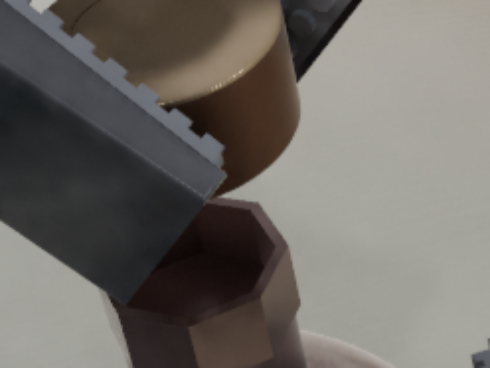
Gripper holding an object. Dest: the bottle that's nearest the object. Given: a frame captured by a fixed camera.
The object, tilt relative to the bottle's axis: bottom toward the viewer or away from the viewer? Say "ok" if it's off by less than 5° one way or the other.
ok

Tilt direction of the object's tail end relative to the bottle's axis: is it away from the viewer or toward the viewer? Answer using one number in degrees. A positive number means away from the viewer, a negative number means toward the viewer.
1

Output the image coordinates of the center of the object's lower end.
(175, 129)

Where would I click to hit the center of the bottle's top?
(189, 257)

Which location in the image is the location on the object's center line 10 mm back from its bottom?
(158, 59)

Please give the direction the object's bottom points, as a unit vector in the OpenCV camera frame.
[0.21, 0.80, 0.56]

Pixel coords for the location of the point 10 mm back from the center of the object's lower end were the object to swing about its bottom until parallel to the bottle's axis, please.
(157, 59)

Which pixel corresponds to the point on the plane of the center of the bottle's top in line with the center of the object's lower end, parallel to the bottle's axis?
(207, 259)
